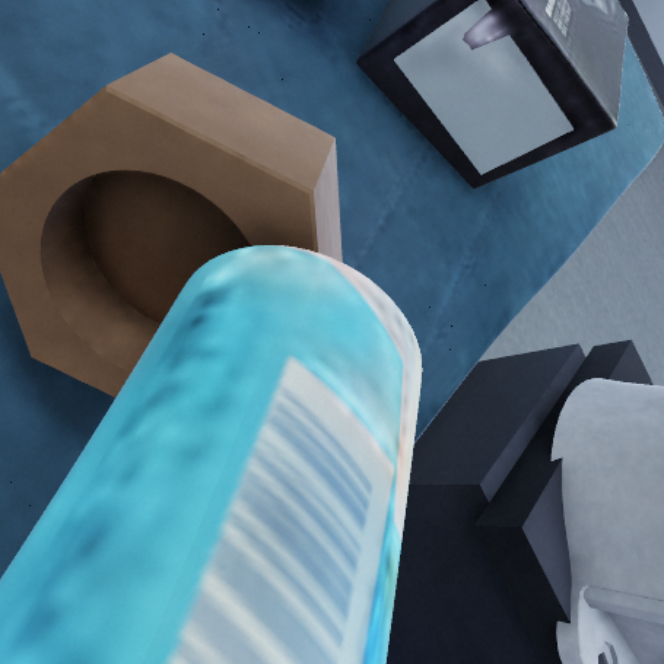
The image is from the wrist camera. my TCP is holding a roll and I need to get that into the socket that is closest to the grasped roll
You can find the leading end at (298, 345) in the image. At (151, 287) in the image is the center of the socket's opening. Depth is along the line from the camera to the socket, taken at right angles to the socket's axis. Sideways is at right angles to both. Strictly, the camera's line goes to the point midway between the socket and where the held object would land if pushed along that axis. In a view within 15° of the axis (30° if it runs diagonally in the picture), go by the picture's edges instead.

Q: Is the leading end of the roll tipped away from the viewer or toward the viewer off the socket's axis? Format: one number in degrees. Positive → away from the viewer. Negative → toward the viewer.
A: -7.9

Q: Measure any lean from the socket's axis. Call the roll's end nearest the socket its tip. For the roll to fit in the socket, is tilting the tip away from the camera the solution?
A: Yes
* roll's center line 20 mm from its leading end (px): (266, 431)
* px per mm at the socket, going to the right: 5.0
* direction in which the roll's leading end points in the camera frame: [0.27, -0.58, 0.77]
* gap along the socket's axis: 10.5 mm
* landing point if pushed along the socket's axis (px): (308, 313)
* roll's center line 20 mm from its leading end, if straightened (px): (275, 422)
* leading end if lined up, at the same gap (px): (130, 315)
